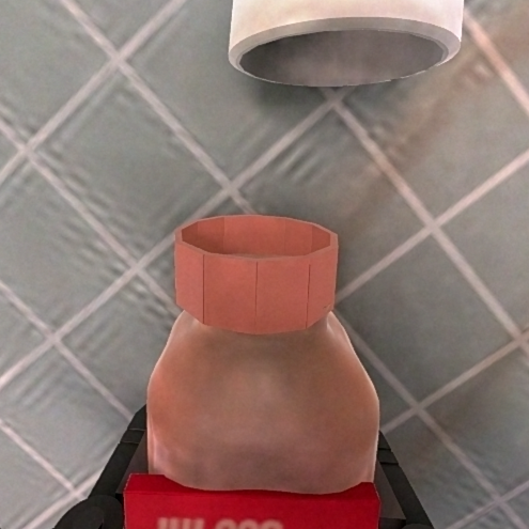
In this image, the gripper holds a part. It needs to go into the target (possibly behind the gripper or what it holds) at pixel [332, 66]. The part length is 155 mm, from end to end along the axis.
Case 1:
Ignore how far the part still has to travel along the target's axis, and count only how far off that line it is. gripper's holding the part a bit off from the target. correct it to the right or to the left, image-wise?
to the right

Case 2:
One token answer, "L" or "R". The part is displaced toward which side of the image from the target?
L
